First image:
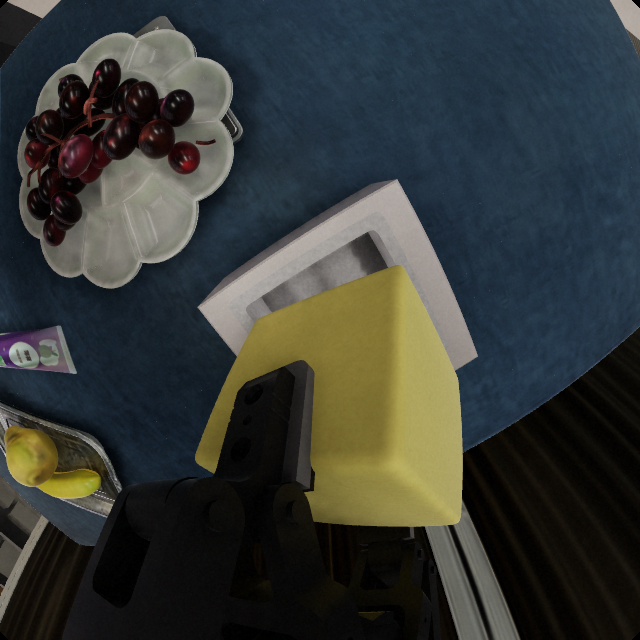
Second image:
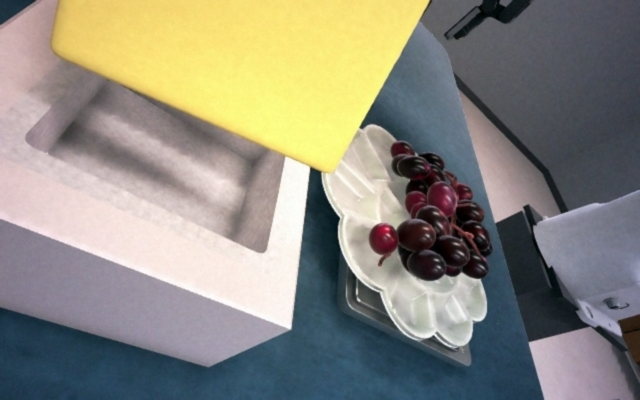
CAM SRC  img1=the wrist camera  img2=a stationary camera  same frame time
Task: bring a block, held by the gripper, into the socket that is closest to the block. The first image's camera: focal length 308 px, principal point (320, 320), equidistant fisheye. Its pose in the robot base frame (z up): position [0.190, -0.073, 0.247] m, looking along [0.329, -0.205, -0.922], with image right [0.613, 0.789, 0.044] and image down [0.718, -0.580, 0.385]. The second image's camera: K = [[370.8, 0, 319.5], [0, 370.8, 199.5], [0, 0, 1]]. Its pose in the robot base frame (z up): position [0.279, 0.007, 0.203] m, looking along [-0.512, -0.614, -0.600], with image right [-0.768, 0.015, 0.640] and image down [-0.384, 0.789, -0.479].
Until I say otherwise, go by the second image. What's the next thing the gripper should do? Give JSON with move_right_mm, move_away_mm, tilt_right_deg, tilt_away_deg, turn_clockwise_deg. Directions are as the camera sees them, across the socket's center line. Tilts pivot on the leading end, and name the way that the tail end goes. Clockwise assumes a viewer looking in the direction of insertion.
{"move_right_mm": 1.5, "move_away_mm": 3.4, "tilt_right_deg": 13, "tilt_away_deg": -23, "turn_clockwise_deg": 0}
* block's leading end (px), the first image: (361, 349)
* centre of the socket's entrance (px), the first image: (346, 329)
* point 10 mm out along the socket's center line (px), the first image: (349, 337)
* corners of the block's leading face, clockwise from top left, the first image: (255, 317), (401, 259), (458, 376), (336, 401)
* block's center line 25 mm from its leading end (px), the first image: (352, 395)
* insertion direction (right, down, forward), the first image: [-0.04, -0.38, 0.92]
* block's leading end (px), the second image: (218, 93)
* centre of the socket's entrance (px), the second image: (197, 130)
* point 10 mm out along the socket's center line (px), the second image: (209, 113)
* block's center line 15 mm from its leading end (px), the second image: (236, 49)
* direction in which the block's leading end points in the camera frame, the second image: [-0.47, 0.81, 0.35]
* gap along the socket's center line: 21.7 mm
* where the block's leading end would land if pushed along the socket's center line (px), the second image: (189, 133)
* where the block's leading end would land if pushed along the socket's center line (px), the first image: (354, 329)
